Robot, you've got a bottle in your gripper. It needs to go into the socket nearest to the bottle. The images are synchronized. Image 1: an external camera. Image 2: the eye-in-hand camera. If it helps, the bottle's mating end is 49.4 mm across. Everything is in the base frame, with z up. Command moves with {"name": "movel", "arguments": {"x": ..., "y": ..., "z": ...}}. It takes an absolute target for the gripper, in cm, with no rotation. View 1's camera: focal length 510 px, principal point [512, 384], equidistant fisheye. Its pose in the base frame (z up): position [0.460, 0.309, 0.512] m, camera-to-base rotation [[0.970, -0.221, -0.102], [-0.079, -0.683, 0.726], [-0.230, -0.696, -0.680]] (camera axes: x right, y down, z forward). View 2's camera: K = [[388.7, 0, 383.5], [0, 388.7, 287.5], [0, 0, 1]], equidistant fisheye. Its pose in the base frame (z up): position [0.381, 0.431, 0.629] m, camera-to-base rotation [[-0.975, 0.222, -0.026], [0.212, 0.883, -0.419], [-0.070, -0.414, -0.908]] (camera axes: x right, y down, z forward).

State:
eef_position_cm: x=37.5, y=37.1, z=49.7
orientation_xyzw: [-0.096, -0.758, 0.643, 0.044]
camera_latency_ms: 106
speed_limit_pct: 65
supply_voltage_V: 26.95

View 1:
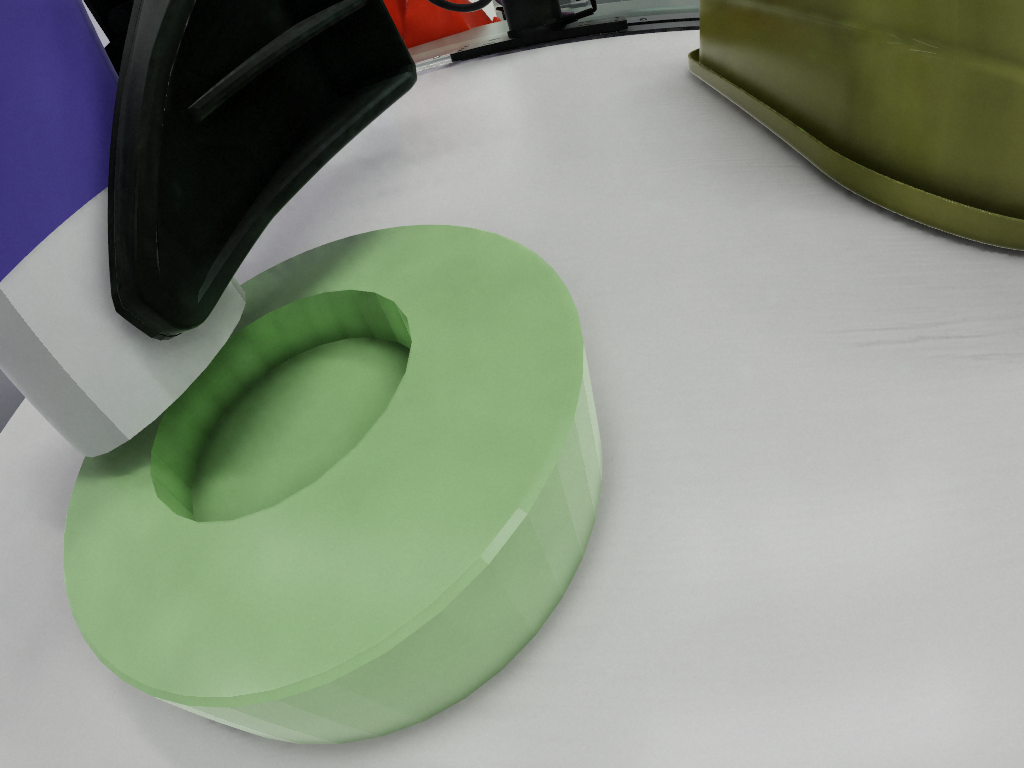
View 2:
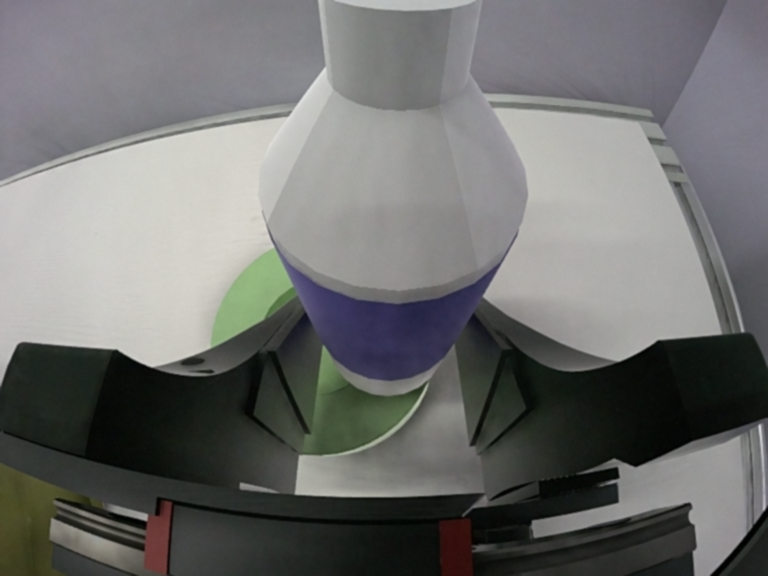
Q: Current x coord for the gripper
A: 37.5 cm
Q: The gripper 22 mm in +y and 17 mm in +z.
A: {"name": "movel", "arguments": {"x": 37.5, "y": 39.3, "z": 51.4}}
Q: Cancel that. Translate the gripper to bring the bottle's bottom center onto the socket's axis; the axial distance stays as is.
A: {"name": "movel", "arguments": {"x": 40.6, "y": 36.0, "z": 49.7}}
